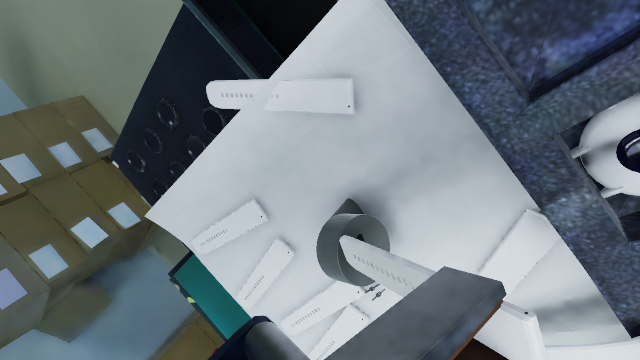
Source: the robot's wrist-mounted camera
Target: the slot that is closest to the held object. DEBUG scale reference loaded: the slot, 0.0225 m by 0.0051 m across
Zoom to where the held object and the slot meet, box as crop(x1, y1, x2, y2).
crop(240, 110, 490, 360)
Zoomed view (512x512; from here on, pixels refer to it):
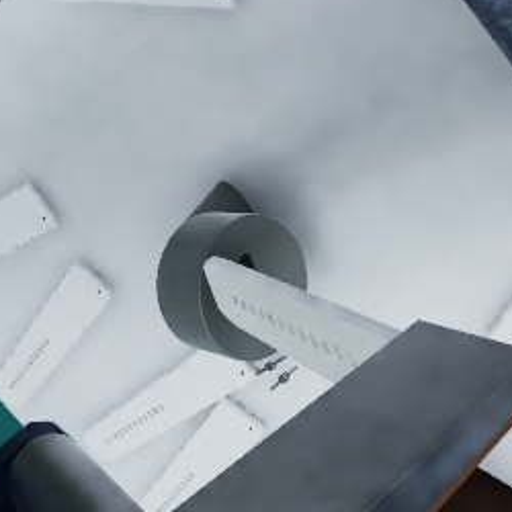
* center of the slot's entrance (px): [257, 287]
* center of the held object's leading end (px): [212, 283]
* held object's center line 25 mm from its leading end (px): [256, 305]
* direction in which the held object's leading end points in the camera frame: [-0.38, -0.05, 0.92]
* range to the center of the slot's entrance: 22.4 cm
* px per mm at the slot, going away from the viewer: 2.5
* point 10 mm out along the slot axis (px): [280, 291]
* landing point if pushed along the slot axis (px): [208, 282]
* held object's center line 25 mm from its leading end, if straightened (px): [273, 293]
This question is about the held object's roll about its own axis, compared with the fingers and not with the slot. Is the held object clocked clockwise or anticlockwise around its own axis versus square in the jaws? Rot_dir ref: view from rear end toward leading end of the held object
clockwise
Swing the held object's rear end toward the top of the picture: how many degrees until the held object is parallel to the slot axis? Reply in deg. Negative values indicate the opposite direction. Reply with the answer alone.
8.6
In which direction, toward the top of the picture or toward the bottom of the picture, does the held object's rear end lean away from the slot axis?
down
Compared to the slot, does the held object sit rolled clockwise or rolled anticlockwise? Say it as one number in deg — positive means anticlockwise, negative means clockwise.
-5.3
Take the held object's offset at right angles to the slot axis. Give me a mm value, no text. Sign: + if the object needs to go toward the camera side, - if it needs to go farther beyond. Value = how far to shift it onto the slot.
-18.9
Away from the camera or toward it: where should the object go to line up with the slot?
Away from it
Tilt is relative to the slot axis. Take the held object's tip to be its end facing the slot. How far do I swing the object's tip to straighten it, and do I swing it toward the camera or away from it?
10.9°, toward the camera
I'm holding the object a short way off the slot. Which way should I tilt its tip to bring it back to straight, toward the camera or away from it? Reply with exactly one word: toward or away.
toward
